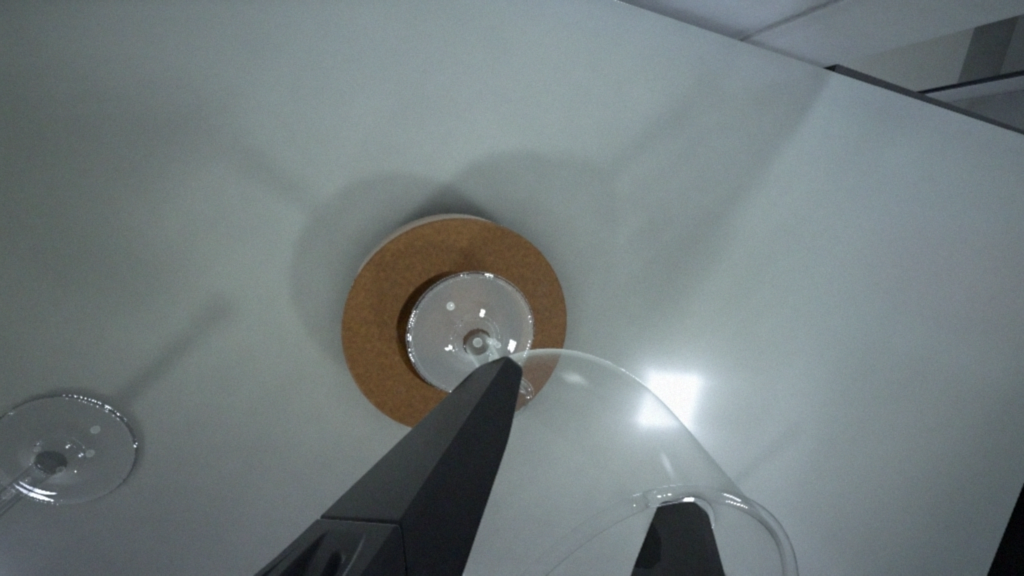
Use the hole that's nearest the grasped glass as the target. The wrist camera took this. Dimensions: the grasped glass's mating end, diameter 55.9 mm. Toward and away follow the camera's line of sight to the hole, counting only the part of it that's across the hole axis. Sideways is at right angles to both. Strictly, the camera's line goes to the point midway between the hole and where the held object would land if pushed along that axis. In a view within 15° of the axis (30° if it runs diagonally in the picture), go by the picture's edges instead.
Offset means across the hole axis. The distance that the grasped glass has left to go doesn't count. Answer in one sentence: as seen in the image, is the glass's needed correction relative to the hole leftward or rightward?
Its needed correction is leftward.

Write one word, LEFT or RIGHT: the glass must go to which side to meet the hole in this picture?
LEFT

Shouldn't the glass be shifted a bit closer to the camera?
No

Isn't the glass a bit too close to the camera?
Yes

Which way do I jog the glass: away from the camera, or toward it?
away
